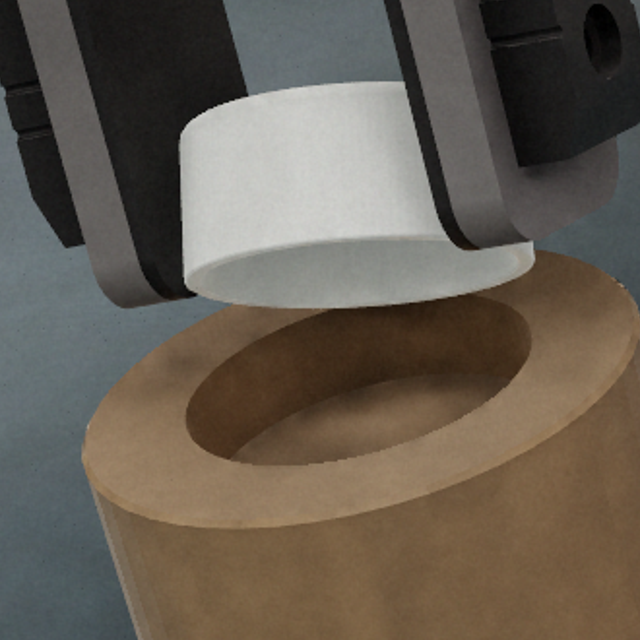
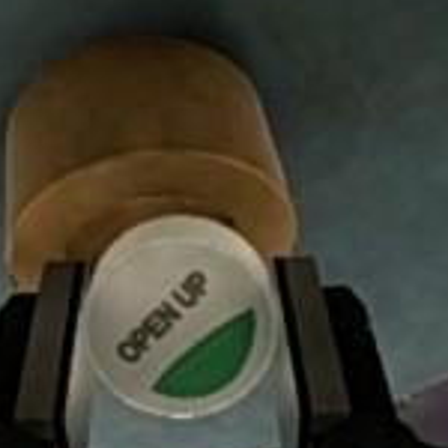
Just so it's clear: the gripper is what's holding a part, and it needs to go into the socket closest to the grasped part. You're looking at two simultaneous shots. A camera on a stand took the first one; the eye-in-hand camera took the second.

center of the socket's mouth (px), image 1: [358, 376]
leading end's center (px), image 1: [359, 274]
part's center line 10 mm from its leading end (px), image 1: [352, 163]
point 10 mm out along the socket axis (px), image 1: [330, 278]
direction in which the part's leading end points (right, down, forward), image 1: [0.07, 0.99, -0.15]
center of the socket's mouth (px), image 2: [154, 258]
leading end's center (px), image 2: [181, 304]
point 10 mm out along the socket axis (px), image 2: [161, 303]
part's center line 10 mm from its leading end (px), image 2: [180, 323]
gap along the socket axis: 10.4 mm
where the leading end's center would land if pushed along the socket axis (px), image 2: [172, 257]
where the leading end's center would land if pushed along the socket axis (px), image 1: [388, 377]
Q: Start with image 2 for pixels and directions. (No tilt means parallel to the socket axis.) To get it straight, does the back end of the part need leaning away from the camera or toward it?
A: Away from the camera
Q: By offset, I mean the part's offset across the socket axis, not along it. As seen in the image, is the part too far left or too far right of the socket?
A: Too far right
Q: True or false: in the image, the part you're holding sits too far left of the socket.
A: False
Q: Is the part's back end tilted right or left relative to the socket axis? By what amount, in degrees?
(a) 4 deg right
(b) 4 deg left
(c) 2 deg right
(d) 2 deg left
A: b
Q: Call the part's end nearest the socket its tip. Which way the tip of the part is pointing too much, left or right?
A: It points too much to the right.
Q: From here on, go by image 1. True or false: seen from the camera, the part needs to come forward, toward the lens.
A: False
